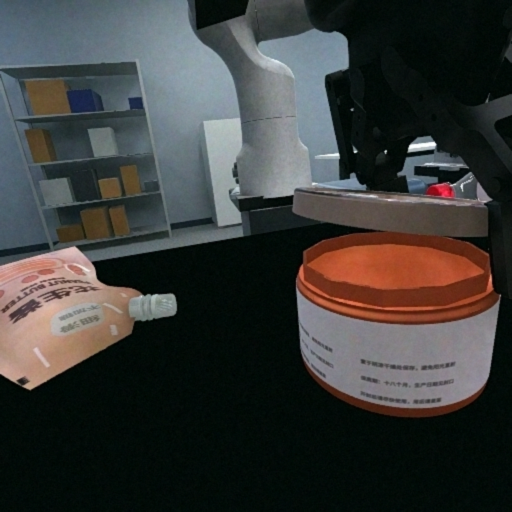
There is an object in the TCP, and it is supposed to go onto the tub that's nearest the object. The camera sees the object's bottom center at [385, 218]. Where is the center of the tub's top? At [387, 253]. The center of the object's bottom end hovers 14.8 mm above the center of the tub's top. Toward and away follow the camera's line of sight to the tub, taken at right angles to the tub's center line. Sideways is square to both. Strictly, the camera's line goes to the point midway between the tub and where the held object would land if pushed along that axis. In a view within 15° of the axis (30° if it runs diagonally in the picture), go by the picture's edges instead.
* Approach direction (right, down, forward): [0.10, 0.95, 0.31]
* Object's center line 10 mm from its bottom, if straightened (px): [385, 196]

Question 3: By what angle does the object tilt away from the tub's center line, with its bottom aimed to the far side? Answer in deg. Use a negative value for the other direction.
-7

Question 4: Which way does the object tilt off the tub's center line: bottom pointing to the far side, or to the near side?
Near side
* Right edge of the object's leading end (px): [495, 229]
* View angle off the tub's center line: 71°
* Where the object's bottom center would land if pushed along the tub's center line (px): [384, 248]

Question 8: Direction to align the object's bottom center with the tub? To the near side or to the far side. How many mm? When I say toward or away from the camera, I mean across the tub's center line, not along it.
Near side, 7.2 mm

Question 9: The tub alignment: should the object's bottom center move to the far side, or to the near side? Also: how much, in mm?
Near side, 7.2 mm
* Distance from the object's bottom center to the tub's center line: 7.4 mm
